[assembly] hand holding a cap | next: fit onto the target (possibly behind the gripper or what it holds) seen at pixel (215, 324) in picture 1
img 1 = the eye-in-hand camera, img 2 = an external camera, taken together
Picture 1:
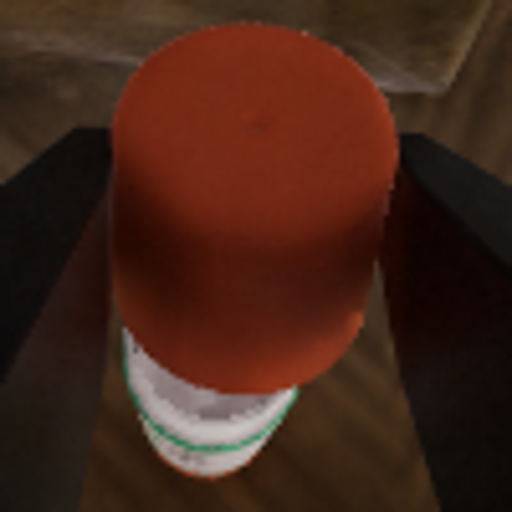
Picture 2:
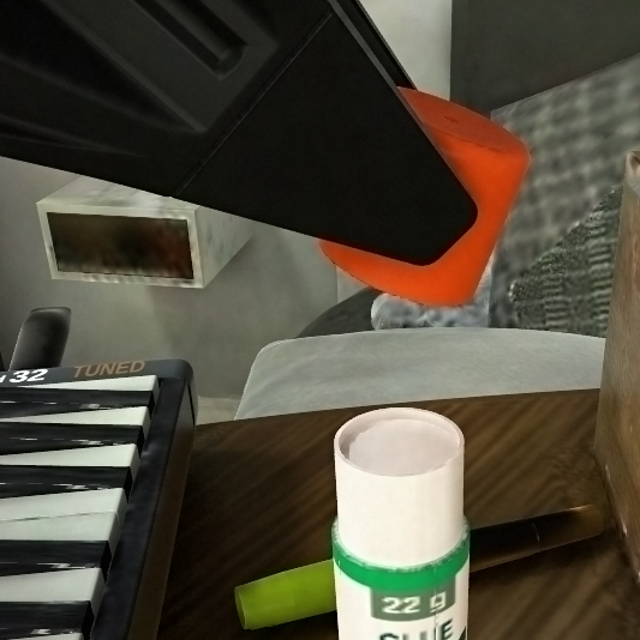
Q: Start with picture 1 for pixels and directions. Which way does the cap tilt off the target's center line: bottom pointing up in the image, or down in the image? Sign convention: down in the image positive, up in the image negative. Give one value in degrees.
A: 21

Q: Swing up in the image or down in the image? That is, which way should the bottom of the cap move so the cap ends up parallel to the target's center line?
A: Up
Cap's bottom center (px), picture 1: [240, 269]
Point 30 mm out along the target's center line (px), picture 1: [221, 276]
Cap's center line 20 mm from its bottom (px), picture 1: [253, 143]
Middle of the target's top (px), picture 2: [399, 439]
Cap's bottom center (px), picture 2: [396, 264]
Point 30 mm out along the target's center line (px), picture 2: [395, 279]
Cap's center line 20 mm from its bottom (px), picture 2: [443, 140]
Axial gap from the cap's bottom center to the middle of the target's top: 33 mm
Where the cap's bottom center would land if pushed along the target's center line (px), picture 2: [400, 445]
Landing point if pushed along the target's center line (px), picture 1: [230, 324]
